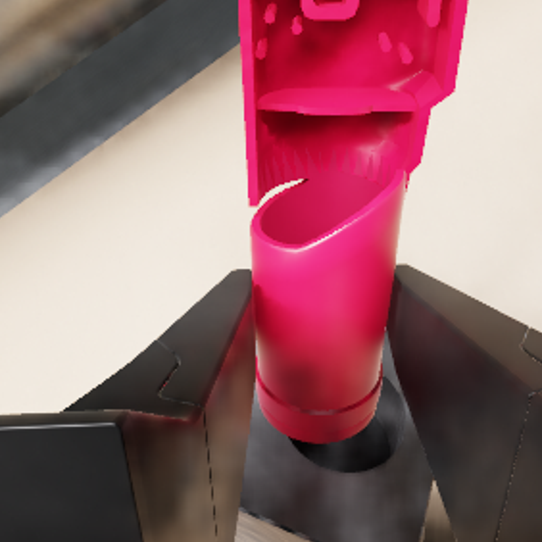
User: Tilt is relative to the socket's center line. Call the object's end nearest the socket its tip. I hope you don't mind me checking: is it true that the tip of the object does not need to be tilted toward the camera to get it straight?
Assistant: Yes

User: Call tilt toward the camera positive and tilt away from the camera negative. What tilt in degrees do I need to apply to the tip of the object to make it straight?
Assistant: -11°

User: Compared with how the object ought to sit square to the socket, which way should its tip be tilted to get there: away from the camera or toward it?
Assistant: Away from the camera

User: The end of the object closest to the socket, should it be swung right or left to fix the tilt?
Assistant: It should be swung left.

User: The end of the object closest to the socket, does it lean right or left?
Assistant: It leans right.

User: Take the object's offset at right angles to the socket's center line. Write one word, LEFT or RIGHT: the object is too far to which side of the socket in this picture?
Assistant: LEFT

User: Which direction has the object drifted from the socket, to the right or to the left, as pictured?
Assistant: It has drifted to the left.

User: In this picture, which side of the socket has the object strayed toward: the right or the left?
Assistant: It has strayed toward the left.
